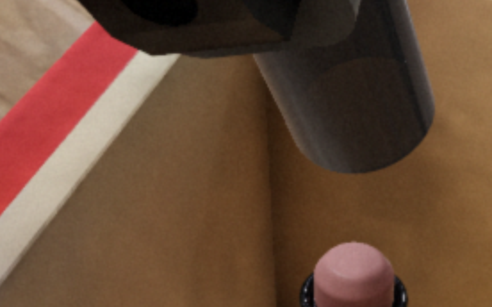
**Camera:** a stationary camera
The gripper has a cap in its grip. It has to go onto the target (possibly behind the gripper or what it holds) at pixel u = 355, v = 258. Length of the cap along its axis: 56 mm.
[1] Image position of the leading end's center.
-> (363, 113)
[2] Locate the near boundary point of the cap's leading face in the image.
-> (367, 173)
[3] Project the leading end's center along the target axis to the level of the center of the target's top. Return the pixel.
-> (357, 256)
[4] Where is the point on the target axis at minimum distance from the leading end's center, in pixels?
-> (360, 115)
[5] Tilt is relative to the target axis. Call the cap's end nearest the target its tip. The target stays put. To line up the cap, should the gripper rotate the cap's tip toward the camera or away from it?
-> Rotate the tip 20° toward the camera.
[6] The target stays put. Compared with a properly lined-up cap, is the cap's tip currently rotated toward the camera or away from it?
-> The tip is rotated 20° away from the camera.
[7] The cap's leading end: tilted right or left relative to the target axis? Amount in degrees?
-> Right, 15°
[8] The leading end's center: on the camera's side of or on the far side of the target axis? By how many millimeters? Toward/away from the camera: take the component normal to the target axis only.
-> Far side, 0.5 mm
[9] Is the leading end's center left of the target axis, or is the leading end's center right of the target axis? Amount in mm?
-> Right, 0.3 mm
